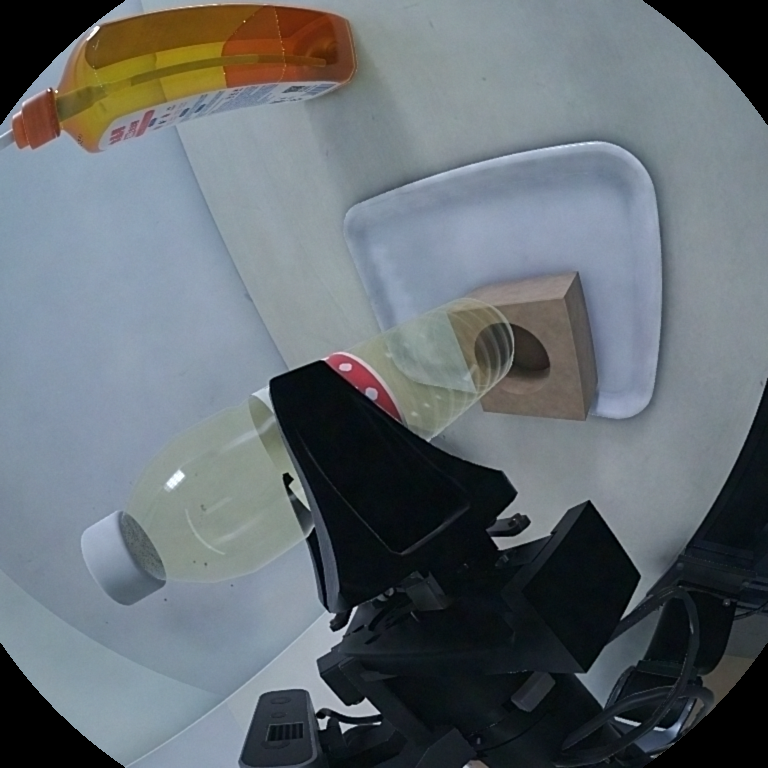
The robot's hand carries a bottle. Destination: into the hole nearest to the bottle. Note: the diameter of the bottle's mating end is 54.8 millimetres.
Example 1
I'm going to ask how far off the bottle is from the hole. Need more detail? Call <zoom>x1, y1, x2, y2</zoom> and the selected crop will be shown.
<zoom>200, 200, 640, 640</zoom>
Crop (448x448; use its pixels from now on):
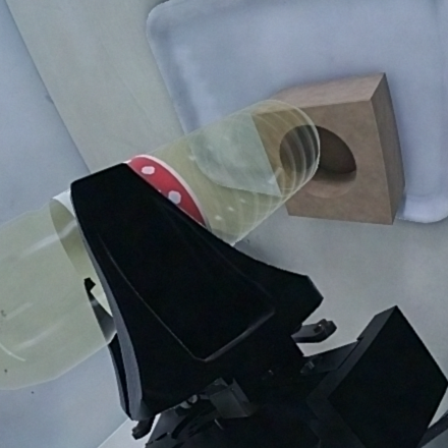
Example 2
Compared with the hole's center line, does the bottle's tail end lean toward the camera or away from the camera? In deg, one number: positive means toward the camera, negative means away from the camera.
+5
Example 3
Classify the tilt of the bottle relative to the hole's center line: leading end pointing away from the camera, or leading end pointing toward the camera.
away
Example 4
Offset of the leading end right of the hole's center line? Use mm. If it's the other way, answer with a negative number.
-24.0
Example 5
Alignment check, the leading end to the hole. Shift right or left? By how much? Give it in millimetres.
right, 24.0 mm
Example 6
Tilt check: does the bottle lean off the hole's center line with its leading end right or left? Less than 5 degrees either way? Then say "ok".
right
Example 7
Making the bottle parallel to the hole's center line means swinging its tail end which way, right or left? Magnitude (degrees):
right, 8 degrees
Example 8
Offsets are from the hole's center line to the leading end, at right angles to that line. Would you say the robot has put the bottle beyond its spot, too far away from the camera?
No
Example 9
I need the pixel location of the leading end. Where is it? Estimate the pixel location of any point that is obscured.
(287, 138)
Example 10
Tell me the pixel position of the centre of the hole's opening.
(316, 163)
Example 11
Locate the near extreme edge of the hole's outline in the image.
(339, 137)
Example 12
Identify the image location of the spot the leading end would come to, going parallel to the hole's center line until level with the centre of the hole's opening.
(295, 130)
